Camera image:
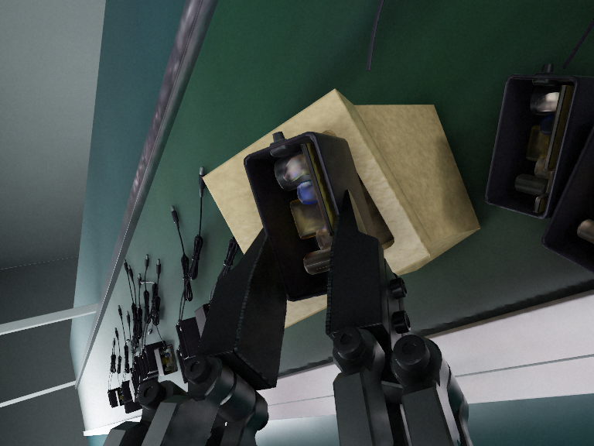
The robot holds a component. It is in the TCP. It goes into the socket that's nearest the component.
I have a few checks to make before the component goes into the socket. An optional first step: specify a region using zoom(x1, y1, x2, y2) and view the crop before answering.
zoom(200, 30, 490, 320)
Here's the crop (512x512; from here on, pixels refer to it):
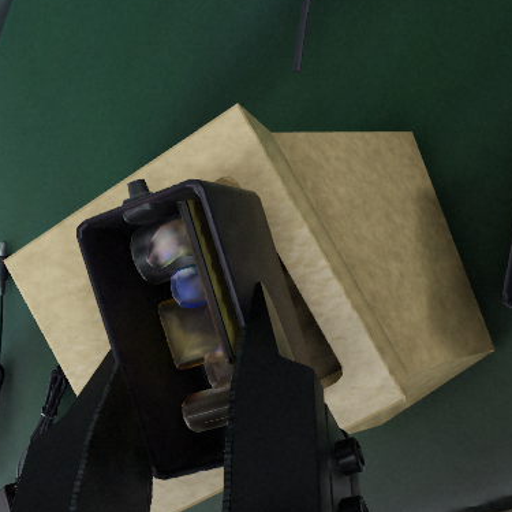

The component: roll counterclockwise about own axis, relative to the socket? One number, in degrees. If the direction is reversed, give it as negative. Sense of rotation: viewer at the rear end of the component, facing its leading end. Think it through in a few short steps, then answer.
Across its leading end, its midline runs from [203, 207] to [269, 420]
Matched to the socket, that would run from [183, 218] to [291, 412]
So it's rolled about 12° clockwise
So: -12

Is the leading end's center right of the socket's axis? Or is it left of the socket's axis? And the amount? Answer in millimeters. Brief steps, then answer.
Leading end at [237, 314], socket at [233, 304]
Gap along the axis ≈ 1.3 mm
Pushed straight in, it lands at [238, 313]
Its miss has a component of 4.3 px right
Scale that way ≈ 4.36 px/mm
Offset = 4.3 / 4.36 = 1.0 mm
So: right, 1.0 mm

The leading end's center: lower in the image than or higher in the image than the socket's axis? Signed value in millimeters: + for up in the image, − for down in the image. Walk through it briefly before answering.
Leading end at [237, 314], socket at [233, 304]
Gap along the axis ≈ 1.3 mm
Pushed straight in, it lands at [238, 313]
Its miss has a component of 9.0 px down in the image
Scale that way ≈ 4.45 px/mm
Offset = 9.0 / 4.45 = 2.0 mm
So: -2.0

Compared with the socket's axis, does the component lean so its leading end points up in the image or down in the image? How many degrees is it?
up, 1°

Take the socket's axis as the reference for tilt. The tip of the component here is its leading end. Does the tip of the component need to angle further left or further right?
Further left

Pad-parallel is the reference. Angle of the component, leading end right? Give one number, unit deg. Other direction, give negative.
0
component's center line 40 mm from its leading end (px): [174, 335]
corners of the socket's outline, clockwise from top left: [127, 237], [231, 170], [347, 376], [236, 434]
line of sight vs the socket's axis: 13°
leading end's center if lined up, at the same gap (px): [232, 305]
